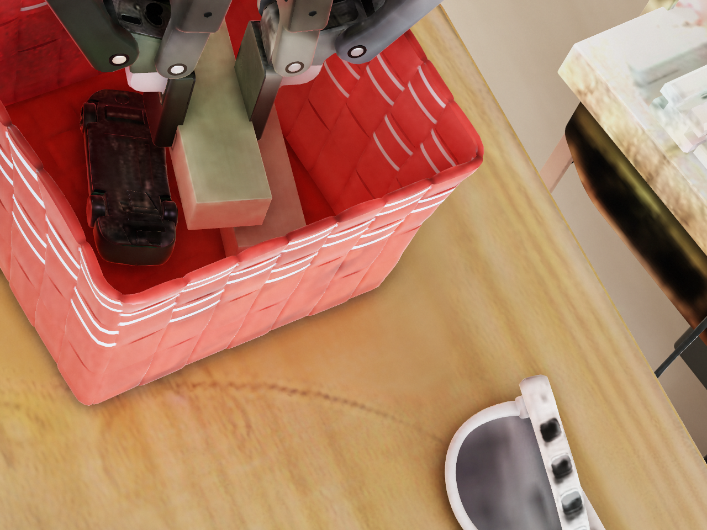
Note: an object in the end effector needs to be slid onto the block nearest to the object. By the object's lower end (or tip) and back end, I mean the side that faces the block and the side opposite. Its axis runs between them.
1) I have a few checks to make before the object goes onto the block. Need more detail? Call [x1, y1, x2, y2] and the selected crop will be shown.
[0, 0, 440, 440]
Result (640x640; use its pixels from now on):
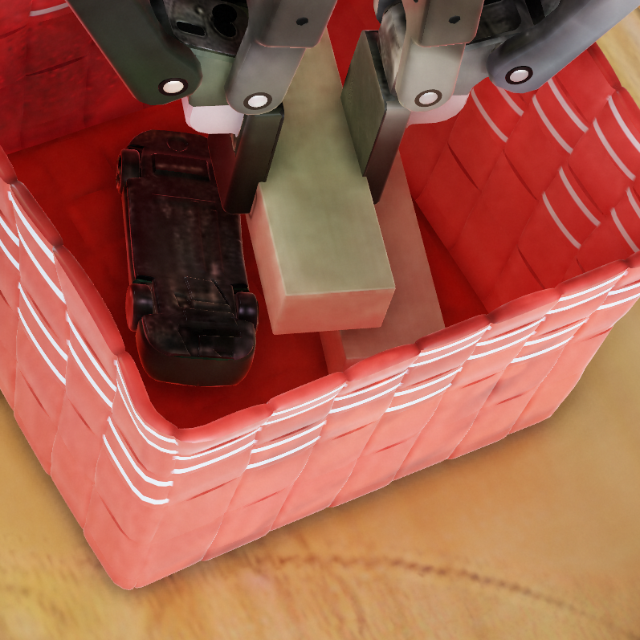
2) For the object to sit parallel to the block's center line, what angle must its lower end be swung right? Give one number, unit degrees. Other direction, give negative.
-1
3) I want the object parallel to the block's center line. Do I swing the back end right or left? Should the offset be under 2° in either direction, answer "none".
none
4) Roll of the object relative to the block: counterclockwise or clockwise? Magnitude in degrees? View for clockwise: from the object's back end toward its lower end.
counterclockwise, 1°
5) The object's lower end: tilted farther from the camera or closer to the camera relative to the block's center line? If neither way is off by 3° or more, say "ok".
ok
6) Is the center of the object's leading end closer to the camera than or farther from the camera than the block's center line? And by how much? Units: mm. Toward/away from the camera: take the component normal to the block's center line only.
closer, 13.0 mm
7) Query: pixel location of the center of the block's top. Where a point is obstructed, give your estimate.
(366, 219)
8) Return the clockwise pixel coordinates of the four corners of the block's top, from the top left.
(282, 91), (385, 89), (454, 353), (344, 360)
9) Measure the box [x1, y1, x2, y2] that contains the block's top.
[282, 89, 454, 360]
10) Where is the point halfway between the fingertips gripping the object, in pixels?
(291, 173)
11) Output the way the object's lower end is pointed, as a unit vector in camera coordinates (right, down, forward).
[-0.26, 0.52, 0.81]
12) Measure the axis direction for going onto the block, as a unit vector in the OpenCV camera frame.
[-0.27, 0.52, 0.81]
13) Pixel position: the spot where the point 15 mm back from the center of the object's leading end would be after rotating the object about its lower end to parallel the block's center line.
(305, 147)
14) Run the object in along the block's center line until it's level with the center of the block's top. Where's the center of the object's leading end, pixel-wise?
(277, 235)
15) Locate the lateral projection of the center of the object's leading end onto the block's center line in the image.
(383, 172)
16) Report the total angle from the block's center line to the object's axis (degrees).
1°
